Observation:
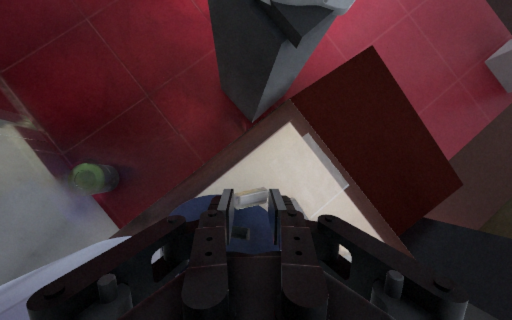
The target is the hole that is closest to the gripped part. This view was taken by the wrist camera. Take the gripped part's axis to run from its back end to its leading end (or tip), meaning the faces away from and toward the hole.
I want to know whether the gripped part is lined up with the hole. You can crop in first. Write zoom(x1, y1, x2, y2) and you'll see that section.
zoom(170, 150, 310, 290)
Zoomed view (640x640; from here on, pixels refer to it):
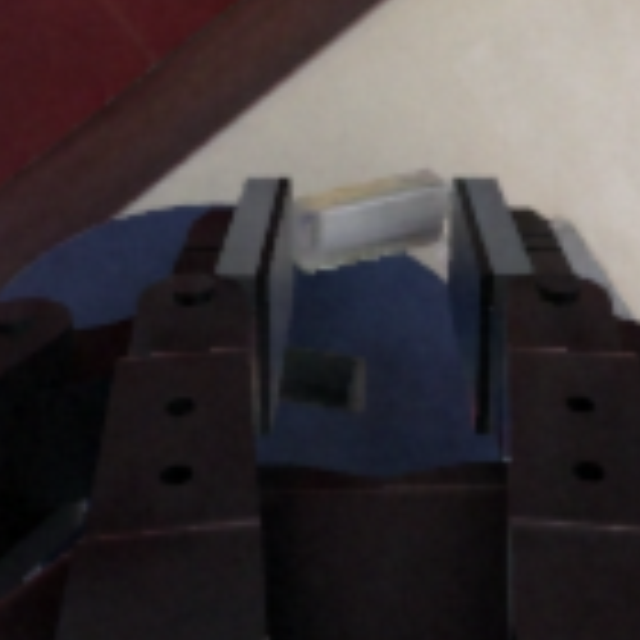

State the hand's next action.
Swing the gripped part's back end 10° to the right and 5° nearer to the camera, pivoting on its leading end. Twist it 28° clockwise, as seen from its back end. Move the gripped part 13.0 mm to the left and 12.1 mm nearer to the camera. Then push it straight in.

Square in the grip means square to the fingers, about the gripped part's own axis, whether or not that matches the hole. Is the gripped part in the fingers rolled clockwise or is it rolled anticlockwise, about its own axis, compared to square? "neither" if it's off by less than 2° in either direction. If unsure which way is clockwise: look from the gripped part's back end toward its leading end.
anticlockwise

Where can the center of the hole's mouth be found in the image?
(258, 368)

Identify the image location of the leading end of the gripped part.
(367, 252)

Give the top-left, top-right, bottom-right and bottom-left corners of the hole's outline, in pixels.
(166, 329), (356, 359), (354, 409), (152, 378)

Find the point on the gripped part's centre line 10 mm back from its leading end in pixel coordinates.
(369, 198)

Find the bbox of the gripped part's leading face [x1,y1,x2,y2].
[289, 226, 443, 281]

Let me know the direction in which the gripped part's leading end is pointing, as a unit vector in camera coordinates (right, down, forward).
[-0.04, 0.93, 0.35]

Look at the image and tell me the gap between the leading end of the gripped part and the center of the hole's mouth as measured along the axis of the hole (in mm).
17.3

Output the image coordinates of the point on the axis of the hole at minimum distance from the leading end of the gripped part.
(275, 283)

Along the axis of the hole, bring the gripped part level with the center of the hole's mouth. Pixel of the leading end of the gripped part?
(347, 333)
